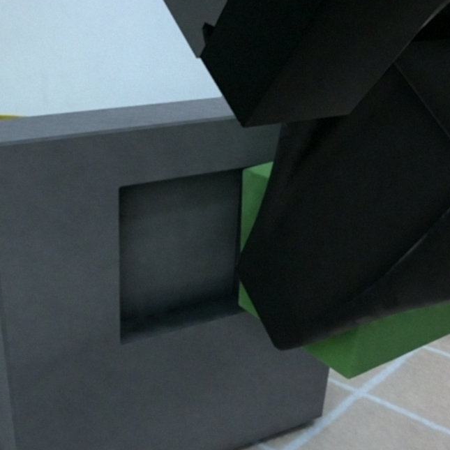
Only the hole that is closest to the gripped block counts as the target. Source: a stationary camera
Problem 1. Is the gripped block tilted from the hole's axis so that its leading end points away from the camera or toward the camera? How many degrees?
Toward, 2°

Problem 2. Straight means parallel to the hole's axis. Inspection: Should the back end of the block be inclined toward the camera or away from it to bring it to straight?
The back end should be inclined 2° toward the camera.

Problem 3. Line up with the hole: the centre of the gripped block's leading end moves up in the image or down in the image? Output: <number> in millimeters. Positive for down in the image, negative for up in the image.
17

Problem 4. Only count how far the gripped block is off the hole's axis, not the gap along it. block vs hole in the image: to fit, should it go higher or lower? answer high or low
low

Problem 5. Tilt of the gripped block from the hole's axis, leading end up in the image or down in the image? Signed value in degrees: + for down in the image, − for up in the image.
-1

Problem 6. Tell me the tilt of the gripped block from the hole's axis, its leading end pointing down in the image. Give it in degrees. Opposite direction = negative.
-1

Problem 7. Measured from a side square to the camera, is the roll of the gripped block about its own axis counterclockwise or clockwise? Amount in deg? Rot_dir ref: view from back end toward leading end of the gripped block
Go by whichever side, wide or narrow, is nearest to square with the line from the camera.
Counterclockwise, 32°

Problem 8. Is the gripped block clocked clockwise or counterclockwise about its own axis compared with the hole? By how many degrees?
Counterclockwise, 5°

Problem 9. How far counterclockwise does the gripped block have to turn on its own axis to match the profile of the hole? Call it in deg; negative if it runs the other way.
-5

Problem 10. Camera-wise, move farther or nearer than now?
Nearer

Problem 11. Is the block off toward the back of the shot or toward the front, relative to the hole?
Toward the back
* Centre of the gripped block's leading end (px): (299, 222)
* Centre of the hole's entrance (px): (194, 255)
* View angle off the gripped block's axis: 48°
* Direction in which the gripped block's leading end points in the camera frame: [-0.43, -0.41, 0.80]
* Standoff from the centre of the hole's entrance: 8 mm
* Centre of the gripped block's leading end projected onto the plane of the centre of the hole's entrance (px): (276, 212)
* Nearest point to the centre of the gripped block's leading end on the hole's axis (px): (214, 267)
